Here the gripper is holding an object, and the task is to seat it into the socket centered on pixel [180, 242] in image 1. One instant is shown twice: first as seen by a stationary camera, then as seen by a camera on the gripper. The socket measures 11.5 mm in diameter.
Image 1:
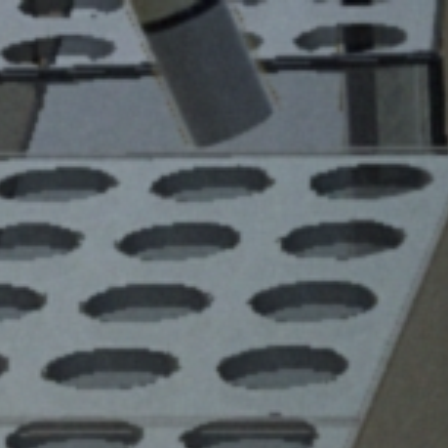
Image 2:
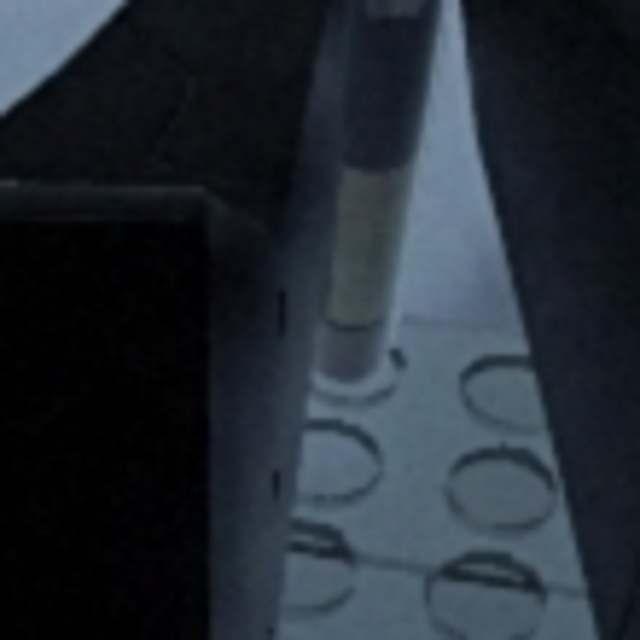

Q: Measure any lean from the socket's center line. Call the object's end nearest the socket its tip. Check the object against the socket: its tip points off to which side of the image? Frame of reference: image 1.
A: Right

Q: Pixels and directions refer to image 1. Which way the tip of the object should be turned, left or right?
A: It should be turned to the left.

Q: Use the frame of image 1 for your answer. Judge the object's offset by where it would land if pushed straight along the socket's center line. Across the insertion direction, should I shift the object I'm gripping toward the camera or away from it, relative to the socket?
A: I should shift it away from the camera.

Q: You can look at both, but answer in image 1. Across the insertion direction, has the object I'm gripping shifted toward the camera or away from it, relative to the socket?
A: It has shifted toward the camera.

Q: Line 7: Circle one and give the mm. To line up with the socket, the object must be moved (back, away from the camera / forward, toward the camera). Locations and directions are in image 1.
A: Back, away from the camera, 1 mm

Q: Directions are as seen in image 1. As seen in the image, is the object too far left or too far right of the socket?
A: Too far right

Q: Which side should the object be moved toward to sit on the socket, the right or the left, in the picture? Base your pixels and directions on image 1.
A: left
